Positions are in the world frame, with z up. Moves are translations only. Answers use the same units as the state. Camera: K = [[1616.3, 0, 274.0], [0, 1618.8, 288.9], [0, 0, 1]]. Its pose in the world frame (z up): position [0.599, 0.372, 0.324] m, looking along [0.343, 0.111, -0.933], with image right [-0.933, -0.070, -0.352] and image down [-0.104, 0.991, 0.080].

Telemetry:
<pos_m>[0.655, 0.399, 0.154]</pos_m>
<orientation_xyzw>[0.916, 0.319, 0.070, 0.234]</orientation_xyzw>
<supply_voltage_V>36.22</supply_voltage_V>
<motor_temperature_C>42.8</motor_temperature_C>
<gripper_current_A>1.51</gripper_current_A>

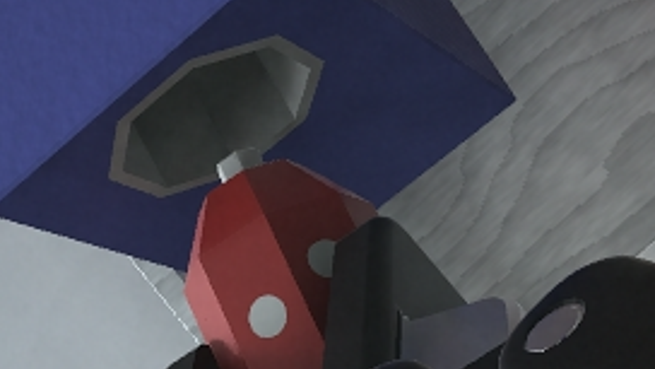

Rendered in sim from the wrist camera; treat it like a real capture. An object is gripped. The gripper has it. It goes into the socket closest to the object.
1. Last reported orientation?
[0.916, 0.319, 0.070, 0.234]
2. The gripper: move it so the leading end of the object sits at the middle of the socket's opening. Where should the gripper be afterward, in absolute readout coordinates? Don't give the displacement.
[0.657, 0.395, 0.155]
